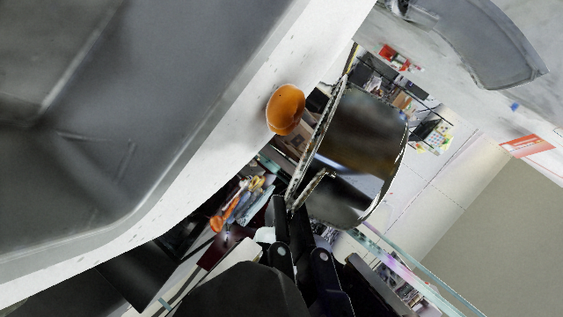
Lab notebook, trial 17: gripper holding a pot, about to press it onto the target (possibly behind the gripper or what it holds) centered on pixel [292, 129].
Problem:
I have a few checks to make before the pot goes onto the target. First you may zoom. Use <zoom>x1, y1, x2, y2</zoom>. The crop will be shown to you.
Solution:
<zoom>220, 60, 420, 260</zoom>
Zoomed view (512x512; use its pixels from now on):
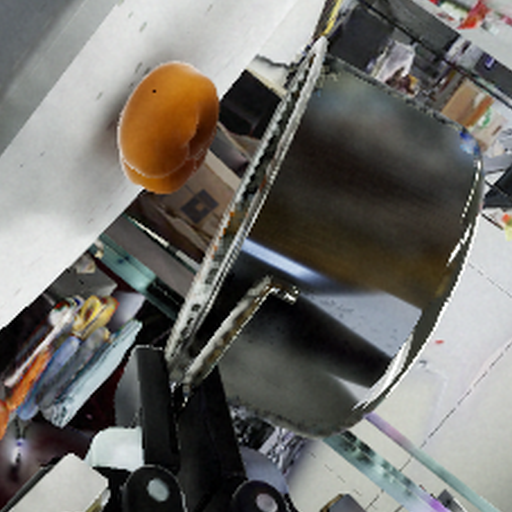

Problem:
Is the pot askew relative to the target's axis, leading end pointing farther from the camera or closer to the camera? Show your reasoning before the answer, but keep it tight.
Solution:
If it were straight, the pot would be seen about 86° from end-on
It's seen about 93° from end-on
Its tail end leans 93 - 86 = 7° farther from the camera, so its leading end points closer to the camera
=> closer

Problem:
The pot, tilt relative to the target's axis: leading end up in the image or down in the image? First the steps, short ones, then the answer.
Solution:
Leading end at (232, 215)
50 mm back along its center line: (361, 275)
If it were straight, that would be at (346, 304)
The difference has a component of 32.3 px up in the image
At about 2.91 px/mm, that's 32.3 / 2.91 = 11.1 mm
Its tail end leans asin(11.1 / 50) = 13° that way, so its leading end points down in the image
=> down

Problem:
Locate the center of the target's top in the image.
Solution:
(185, 179)

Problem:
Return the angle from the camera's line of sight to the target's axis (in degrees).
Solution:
80

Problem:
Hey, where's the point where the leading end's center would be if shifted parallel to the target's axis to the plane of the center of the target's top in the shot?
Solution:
(188, 181)
